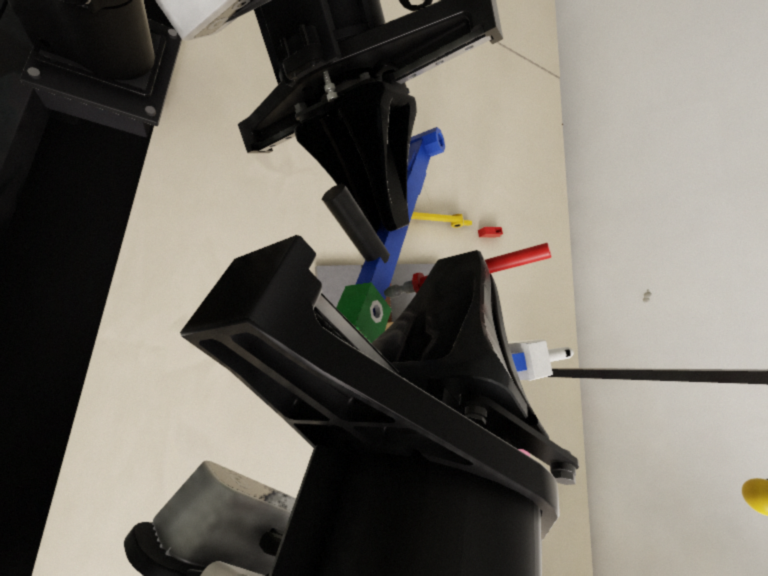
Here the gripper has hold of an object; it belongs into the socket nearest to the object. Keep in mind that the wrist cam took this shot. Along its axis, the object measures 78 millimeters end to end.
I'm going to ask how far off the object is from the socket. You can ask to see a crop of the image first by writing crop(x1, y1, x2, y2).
crop(360, 240, 460, 340)
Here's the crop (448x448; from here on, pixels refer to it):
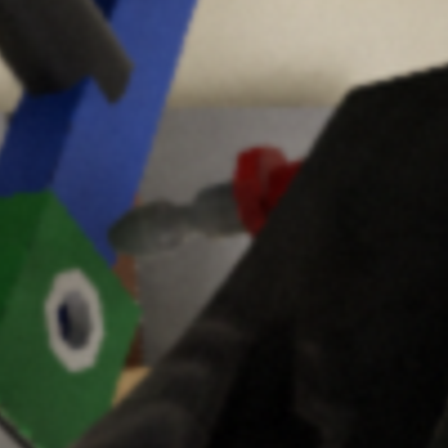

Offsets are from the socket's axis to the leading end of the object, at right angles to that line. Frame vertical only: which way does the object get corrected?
Toward the bottom

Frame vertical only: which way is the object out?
Toward the top

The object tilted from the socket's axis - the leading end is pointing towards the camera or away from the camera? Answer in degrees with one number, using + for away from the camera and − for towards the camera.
-1

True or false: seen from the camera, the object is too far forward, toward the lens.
False

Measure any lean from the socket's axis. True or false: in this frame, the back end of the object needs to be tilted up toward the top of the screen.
False

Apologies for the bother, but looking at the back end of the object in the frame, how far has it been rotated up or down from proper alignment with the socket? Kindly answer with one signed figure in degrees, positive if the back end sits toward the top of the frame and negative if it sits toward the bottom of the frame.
+7°
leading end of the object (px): [113, 240]
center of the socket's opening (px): [74, 320]
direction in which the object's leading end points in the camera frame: [-0.84, 0.23, 0.49]
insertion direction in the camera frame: [-0.84, 0.10, 0.52]
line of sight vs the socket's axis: 57°
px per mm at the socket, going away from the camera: 4.9
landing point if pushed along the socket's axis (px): [89, 242]
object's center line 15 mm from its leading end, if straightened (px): [230, 226]
